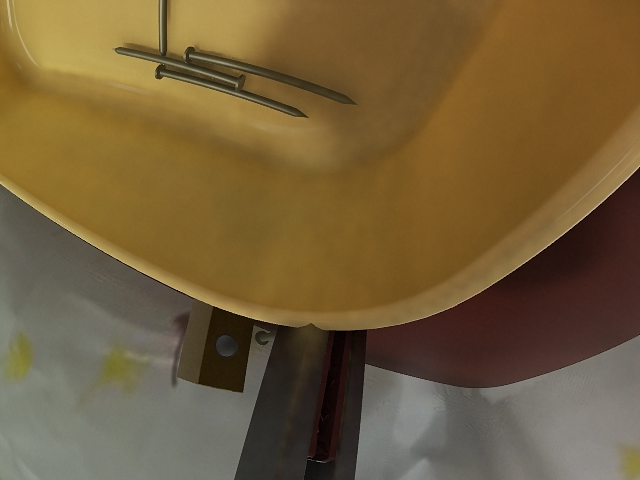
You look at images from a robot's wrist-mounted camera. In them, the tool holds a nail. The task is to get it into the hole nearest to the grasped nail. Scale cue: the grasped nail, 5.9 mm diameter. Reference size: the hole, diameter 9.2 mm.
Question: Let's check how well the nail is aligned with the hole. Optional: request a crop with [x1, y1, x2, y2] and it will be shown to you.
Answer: [180, 280, 280, 380]
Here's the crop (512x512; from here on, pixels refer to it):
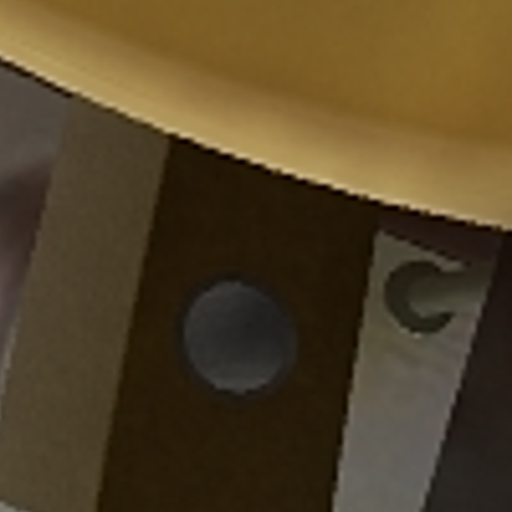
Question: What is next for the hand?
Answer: Shift the nail 10 mm towards the camera. Then guide it straight in.
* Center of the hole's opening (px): [236, 337]
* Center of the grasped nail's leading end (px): [417, 298]
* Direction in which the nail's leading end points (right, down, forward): [-0.60, 0.38, 0.71]
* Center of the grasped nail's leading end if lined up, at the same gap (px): [306, 326]
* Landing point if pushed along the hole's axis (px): [336, 312]
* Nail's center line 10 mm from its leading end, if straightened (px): [477, 287]
